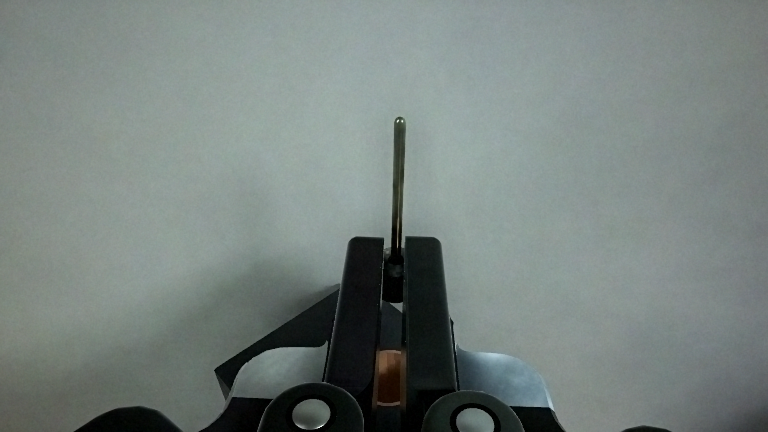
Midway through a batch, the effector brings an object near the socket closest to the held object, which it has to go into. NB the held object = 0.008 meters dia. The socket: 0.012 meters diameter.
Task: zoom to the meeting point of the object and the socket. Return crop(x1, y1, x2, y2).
crop(220, 42, 610, 432)
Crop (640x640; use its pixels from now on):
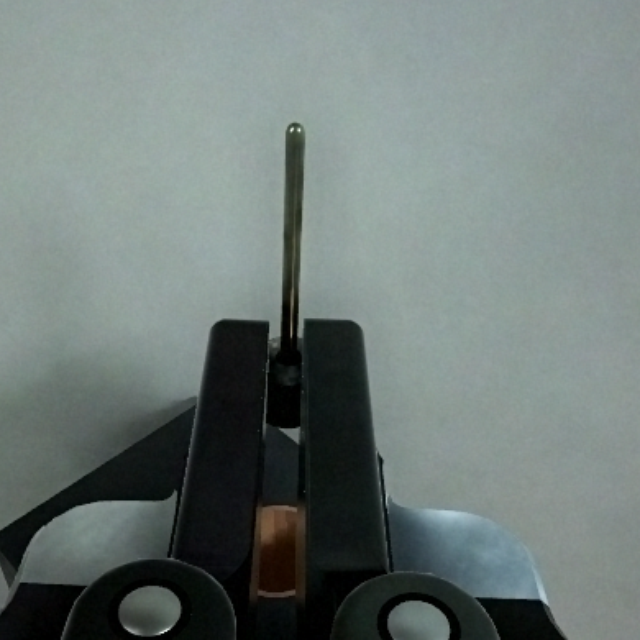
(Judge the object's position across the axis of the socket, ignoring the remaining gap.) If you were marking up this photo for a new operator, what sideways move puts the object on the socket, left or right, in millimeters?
Left, 2.2 mm
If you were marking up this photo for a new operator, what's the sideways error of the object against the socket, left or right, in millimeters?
Right, 2.2 mm
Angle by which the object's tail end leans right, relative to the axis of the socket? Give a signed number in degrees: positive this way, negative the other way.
+3
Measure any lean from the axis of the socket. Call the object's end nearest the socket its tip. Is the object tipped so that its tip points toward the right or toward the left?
Its tip points toward the left.
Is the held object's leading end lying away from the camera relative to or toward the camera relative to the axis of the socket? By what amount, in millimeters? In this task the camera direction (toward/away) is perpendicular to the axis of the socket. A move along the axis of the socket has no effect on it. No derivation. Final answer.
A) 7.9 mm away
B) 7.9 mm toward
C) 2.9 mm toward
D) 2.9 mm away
A
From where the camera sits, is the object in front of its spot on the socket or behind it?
behind
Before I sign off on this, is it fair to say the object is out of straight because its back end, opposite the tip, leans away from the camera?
No
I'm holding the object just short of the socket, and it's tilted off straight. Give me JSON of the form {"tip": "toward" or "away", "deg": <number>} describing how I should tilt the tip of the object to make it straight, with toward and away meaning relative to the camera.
{"tip": "toward", "deg": 5}
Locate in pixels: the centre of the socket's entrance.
[277, 549]
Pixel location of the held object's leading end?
[287, 404]
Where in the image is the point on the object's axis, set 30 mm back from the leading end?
[293, 202]
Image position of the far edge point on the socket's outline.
[275, 509]
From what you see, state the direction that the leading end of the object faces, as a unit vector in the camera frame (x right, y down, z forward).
[-0.01, 0.73, 0.68]
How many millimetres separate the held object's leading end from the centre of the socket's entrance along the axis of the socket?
16.7 mm
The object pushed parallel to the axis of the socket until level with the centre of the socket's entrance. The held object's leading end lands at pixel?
[291, 496]
